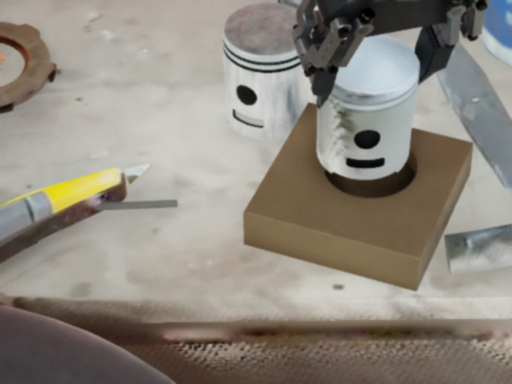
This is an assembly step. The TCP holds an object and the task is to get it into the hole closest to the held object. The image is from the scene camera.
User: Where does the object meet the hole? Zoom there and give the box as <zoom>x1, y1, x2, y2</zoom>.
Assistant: <zoom>260, 30, 470, 240</zoom>
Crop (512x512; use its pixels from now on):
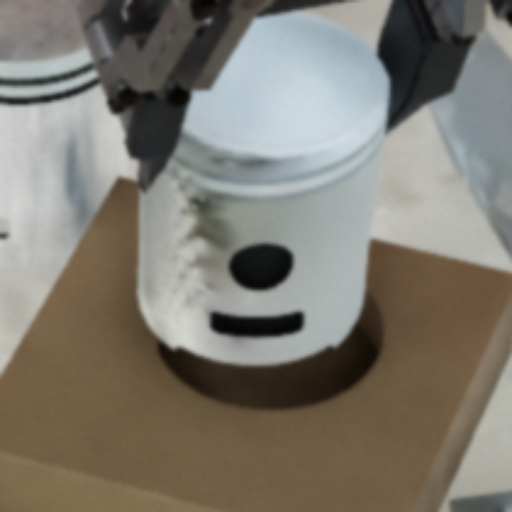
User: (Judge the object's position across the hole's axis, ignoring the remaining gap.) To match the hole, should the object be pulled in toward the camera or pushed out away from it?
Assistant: Pulled in
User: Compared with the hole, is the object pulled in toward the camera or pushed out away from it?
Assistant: Pushed out
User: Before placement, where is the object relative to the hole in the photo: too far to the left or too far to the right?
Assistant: It's too far to the left.
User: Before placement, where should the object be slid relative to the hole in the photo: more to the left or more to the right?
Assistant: It should be slid more to the right.
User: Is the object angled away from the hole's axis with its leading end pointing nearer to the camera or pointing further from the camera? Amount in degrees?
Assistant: 0.5° further
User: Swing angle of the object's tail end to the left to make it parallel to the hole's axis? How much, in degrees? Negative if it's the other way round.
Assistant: 1.4
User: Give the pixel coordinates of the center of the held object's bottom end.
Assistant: (249, 294)
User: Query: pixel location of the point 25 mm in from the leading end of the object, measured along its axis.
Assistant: (255, 217)
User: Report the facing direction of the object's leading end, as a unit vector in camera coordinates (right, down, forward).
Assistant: [-0.01, 0.73, 0.69]
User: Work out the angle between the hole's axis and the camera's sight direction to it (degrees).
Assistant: 48.4
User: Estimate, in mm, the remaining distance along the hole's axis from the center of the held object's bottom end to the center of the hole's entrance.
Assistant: 4 mm
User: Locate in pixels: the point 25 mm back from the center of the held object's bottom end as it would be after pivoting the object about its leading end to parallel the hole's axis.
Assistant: (253, 216)
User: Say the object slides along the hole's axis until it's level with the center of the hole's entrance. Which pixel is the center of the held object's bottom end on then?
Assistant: (249, 307)
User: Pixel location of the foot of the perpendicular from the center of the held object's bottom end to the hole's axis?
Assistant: (268, 316)
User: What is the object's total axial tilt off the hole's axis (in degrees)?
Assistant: 1.5
